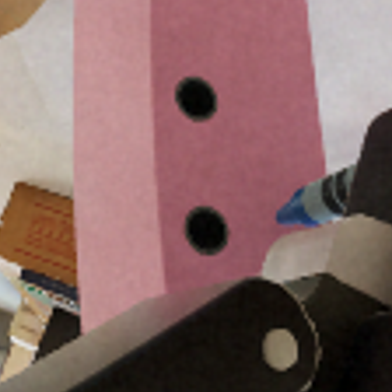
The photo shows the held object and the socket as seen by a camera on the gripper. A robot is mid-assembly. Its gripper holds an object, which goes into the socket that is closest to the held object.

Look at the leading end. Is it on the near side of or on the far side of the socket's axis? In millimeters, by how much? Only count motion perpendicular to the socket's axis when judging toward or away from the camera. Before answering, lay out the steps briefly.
Leading end at (278,218), socket at (206,230)
Gap along the axis ≈ 18.6 mm
Pushed straight in, it lands at (235,236)
Its miss has a component of 23.3 px to the far side
Scale that way ≈ 3.89 px/mm
Offset = 23.3 / 3.89 = 6.0 mm
=> far side, 6.0 mm
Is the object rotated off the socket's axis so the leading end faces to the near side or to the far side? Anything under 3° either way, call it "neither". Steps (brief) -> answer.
Leading end at (278,218)
10 mm back along its center line: (309,206)
If it were straight, that would be at (306,207)
The difference has a component of 3.4 px to the far side
At about 4.12 px/mm, that's 3.4 / 4.12 = 0.8 mm
Its tail end leans asin(0.8 / 10) = 5° that way, so its leading end points to the near side
=> near side
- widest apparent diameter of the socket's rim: 41 px
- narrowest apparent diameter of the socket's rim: 35 px
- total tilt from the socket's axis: 5°
